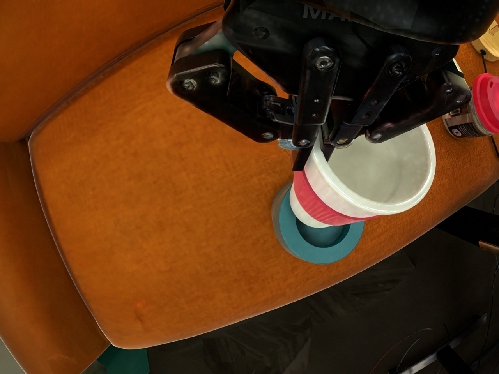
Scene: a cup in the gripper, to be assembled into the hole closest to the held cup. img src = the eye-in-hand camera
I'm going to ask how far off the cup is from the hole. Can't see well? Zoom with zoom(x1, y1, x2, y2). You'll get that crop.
zoom(250, 120, 430, 300)
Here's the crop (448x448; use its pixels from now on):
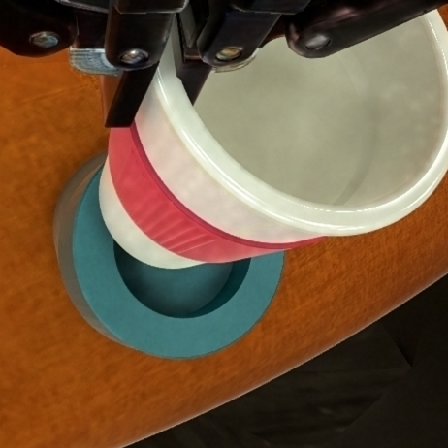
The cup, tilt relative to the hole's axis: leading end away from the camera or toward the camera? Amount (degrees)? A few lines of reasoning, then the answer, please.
Leading end at [170, 196]
50 mm back along its center line: [200, 167]
If it were straight, that would be at [210, 178]
The difference has a component of 6.1 px toward the camera
At about 2.29 px/mm, that's 6.1 / 2.29 = 2.7 mm
Its tail end leans asin(2.7 / 50) = 3° that way, so its leading end points away from the camera
Final answer: away, 3 deg
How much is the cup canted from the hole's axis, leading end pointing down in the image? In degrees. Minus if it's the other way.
6
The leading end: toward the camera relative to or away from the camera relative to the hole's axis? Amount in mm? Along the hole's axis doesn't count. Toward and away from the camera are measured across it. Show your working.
Leading end at [170, 196], hole at [185, 243]
Gap along the axis ≈ 6.6 mm
Pushed straight in, it lands at [165, 197]
Its miss has a component of 6.4 px toward the camera
Scale that way ≈ 1.95 px/mm
Offset = 6.4 / 1.95 = 3.3 mm
Final answer: toward, 3.3 mm
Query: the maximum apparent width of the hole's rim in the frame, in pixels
149 px
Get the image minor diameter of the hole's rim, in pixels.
138 px
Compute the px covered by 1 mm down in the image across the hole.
2.1
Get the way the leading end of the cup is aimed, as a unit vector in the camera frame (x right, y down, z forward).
[0.01, 0.27, 0.96]
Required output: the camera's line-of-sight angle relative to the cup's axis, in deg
19 deg
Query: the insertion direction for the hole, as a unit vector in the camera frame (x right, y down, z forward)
[-0.07, 0.18, 0.98]
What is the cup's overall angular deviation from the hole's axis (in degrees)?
7 deg
